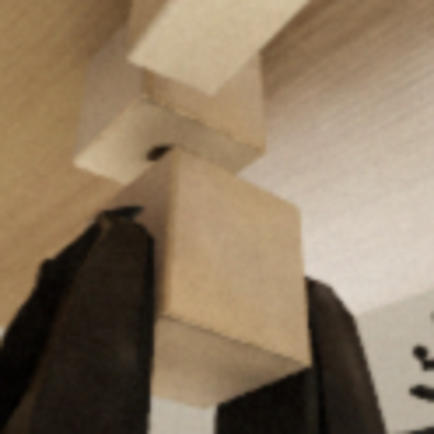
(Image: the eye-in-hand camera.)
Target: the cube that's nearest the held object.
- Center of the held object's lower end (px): [194, 212]
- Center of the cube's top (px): [169, 160]
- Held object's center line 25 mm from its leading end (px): [189, 340]
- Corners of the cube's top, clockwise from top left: [68, 166], [144, 96], [272, 154], [189, 210]
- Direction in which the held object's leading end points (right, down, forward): [-0.02, -0.74, 0.67]
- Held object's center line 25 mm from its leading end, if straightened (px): [191, 343]
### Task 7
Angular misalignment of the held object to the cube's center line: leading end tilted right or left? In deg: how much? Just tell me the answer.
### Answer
Right, 1°
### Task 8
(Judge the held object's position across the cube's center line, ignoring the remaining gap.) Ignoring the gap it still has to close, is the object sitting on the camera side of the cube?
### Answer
Yes
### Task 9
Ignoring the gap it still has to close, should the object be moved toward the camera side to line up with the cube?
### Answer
No
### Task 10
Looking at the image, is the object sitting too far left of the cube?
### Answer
No
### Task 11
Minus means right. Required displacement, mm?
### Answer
5.4 mm
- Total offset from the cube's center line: 0.61 cm
